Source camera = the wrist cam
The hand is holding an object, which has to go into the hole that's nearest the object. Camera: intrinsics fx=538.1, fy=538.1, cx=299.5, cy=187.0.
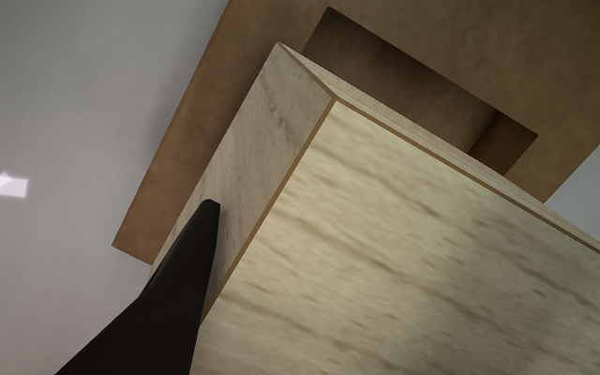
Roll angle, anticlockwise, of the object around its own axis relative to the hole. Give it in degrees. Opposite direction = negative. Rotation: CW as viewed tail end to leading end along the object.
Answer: -1
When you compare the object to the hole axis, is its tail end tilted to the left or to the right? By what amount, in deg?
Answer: 13° right
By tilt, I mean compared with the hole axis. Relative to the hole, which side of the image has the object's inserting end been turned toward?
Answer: Left
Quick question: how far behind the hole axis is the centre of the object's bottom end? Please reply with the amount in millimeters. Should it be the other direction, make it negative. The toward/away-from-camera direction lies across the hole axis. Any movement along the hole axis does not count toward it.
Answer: 3.8
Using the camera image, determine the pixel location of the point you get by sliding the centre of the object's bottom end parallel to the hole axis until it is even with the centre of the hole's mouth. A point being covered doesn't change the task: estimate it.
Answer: [327, 178]
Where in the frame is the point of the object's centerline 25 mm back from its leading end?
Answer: [339, 254]
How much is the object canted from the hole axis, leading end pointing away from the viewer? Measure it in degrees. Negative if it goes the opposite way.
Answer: 7
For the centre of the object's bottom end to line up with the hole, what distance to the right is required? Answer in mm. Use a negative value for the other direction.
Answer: 15.1
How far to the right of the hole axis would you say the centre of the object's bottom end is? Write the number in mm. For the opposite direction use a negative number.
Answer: -15.1
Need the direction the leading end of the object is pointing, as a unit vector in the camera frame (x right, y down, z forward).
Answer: [-0.14, -0.35, 0.93]
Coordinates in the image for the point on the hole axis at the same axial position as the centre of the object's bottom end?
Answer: [370, 210]
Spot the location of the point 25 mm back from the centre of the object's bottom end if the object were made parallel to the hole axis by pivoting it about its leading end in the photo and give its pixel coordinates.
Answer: [319, 264]
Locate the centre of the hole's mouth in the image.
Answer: [367, 170]
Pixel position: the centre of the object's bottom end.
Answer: [323, 219]
